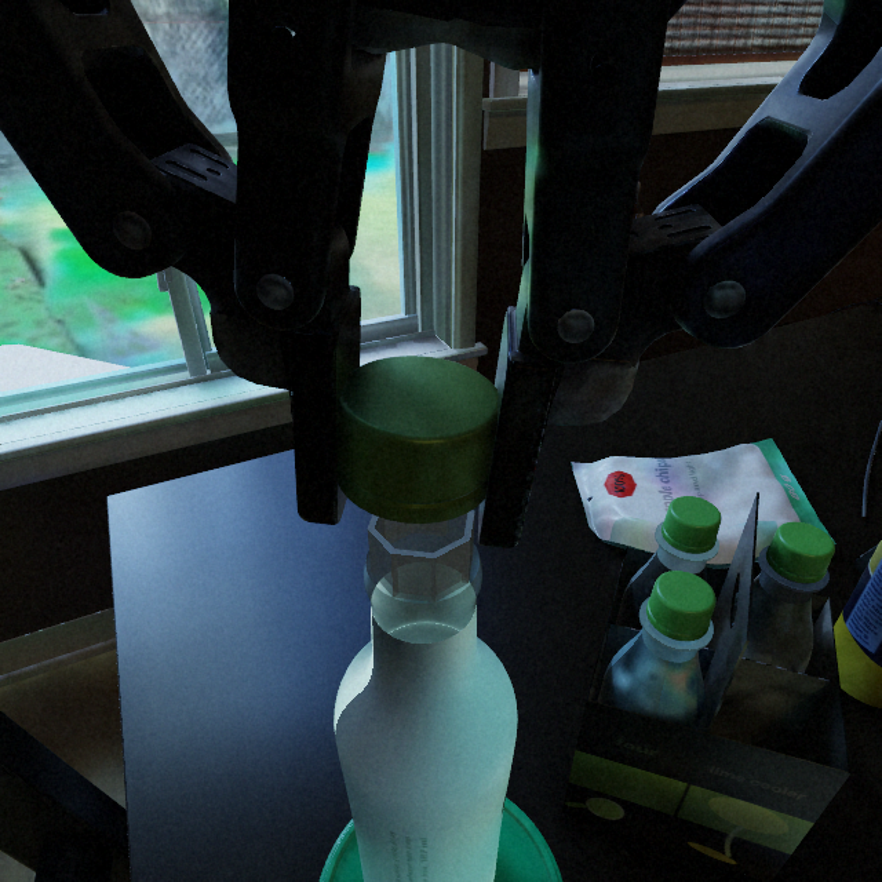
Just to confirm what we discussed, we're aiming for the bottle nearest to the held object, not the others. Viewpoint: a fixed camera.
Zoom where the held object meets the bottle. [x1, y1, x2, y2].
[210, 320, 550, 660]
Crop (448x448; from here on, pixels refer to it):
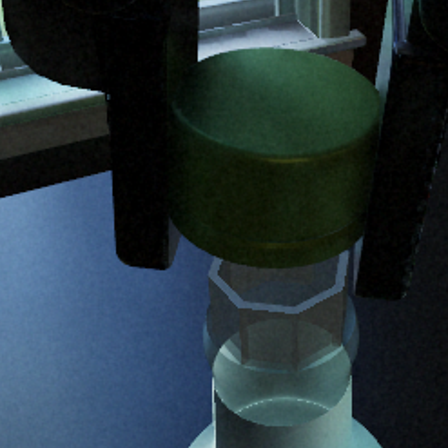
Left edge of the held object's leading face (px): (165, 195)
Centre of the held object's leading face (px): (270, 198)
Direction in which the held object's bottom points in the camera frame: [-0.08, 0.81, 0.57]
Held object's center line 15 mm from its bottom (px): (277, 102)

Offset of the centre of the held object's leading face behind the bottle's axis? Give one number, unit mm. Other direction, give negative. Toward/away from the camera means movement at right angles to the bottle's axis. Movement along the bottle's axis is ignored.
-9

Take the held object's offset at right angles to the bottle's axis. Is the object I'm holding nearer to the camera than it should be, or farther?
It's nearer than it should be.
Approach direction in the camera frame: [0.00, 0.82, 0.57]

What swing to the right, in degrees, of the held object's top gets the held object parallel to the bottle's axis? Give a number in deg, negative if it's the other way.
-5

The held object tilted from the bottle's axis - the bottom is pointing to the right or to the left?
Left
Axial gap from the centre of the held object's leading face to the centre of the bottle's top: 19 mm
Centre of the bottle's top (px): (279, 263)

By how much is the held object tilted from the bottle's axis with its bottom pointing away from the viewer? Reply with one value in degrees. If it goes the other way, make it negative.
1

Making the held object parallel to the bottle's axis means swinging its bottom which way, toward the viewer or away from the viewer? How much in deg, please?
Toward, 1°
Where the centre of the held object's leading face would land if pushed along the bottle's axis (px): (273, 303)
